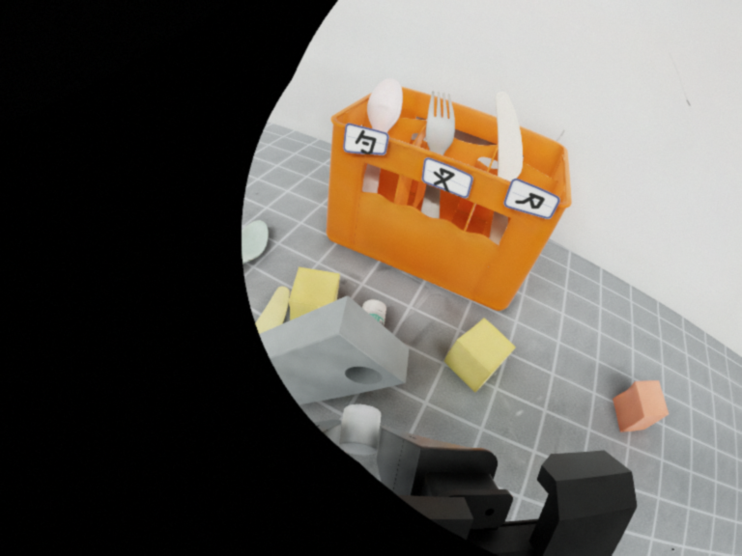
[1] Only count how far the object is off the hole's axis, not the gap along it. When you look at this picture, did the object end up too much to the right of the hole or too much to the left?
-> right

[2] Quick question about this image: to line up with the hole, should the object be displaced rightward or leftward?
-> It should be displaced leftward.

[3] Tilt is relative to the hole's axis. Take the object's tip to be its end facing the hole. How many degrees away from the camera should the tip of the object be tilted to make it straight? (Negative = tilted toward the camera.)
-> -3.5°
